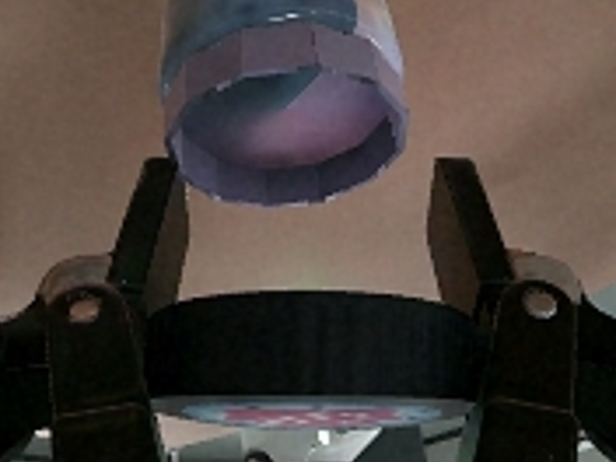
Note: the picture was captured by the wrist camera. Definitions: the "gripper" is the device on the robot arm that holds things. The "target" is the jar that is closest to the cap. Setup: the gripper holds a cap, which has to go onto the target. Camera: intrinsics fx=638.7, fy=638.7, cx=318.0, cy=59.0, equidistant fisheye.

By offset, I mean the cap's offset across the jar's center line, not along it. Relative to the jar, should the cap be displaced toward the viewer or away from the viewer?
Toward the viewer

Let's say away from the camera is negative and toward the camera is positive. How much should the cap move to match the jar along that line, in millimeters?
+2.5 mm

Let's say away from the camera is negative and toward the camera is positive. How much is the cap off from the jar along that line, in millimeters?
-2.5 mm

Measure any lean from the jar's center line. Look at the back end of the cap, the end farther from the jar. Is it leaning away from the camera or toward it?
Away

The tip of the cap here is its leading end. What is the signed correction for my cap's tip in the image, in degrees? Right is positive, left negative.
-7°

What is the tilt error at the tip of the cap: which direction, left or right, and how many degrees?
Right, 7°

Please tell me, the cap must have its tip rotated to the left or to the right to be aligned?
To the left.
